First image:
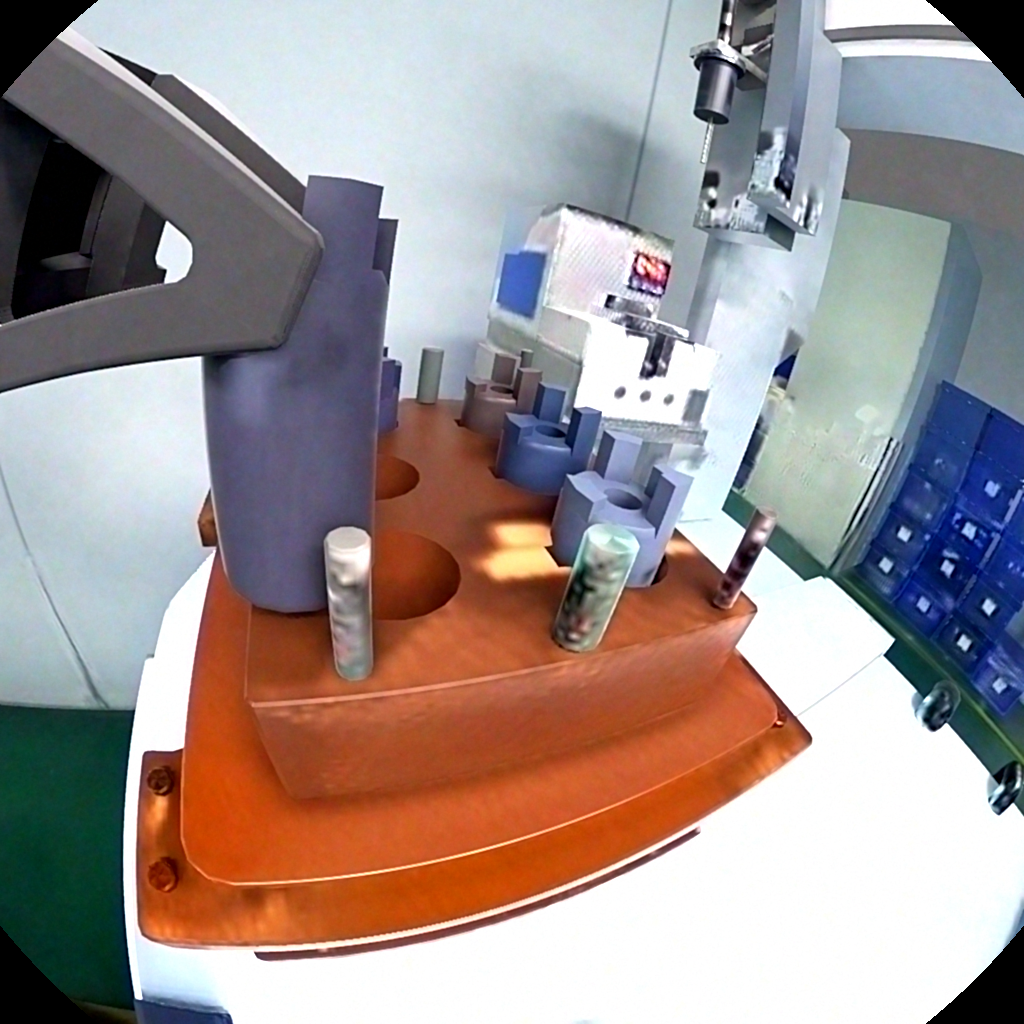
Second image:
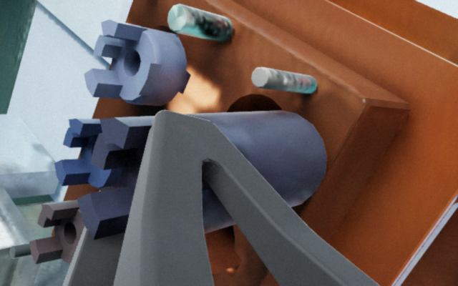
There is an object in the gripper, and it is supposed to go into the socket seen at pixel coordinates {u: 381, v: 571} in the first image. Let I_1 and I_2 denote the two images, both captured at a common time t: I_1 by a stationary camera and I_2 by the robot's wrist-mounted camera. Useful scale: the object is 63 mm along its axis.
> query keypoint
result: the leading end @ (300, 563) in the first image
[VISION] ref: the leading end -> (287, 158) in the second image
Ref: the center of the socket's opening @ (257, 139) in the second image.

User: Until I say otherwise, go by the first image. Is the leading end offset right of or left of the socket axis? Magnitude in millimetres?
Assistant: left, 16 mm
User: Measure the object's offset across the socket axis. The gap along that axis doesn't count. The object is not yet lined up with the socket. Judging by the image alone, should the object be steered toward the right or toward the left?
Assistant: Toward the right
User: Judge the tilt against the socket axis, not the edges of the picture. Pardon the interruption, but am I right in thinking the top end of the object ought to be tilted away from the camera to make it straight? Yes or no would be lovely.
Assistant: No
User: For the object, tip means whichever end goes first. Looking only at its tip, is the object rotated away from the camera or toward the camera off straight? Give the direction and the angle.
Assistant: Toward the camera, 4°
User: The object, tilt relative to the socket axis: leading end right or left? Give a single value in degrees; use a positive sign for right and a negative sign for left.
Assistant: 0
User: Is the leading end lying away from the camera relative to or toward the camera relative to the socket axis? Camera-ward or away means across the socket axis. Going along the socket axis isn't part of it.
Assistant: toward
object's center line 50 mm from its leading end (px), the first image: (297, 276)
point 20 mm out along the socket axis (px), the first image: (383, 485)
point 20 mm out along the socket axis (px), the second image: (218, 140)
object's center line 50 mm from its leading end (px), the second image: (159, 180)
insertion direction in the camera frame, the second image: [0.64, -0.02, 0.77]
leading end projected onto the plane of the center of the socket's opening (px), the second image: (297, 158)
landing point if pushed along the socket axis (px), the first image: (303, 587)
